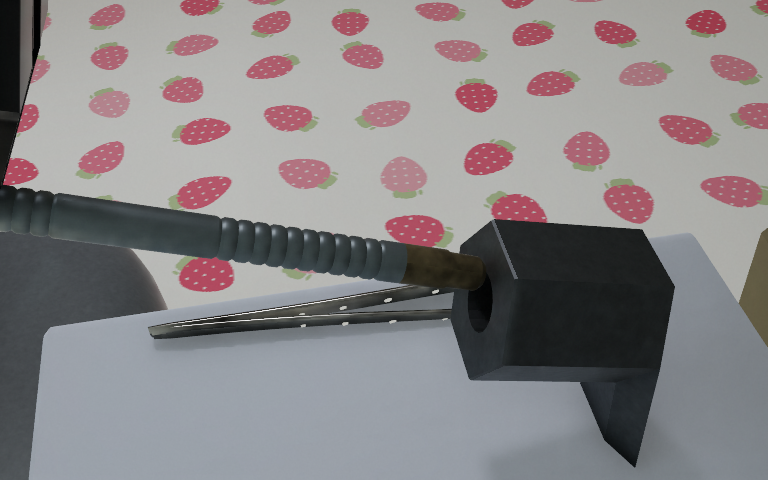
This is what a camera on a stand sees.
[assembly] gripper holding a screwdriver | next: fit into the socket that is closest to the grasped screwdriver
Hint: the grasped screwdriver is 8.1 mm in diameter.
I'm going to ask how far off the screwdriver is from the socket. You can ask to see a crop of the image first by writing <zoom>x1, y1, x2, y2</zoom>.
<zoom>400, 190, 610, 400</zoom>
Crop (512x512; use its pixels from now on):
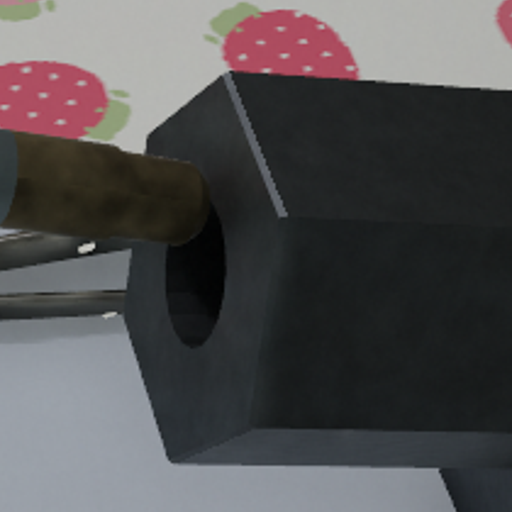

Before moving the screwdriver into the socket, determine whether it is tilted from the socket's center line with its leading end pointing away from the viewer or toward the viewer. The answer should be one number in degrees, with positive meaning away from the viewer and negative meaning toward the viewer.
+2

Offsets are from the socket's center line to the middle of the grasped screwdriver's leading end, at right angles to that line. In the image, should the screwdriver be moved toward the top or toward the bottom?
Bottom

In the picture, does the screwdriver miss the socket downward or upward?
It misses upward in the picture.

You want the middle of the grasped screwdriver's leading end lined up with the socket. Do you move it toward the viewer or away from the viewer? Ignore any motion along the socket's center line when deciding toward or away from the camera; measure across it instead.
Away

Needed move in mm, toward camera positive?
-3 mm

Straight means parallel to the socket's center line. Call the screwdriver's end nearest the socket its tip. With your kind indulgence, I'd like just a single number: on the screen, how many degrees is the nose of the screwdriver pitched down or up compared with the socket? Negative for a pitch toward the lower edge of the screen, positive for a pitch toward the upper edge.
-5°
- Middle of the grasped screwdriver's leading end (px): (196, 205)
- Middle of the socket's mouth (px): (194, 270)
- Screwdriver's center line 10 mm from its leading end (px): (88, 190)
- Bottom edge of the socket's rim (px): (191, 348)
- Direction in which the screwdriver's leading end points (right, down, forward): [0.94, 0.14, 0.32]
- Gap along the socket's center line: 0.001 m
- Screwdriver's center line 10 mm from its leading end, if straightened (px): (86, 199)
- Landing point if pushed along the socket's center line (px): (212, 206)
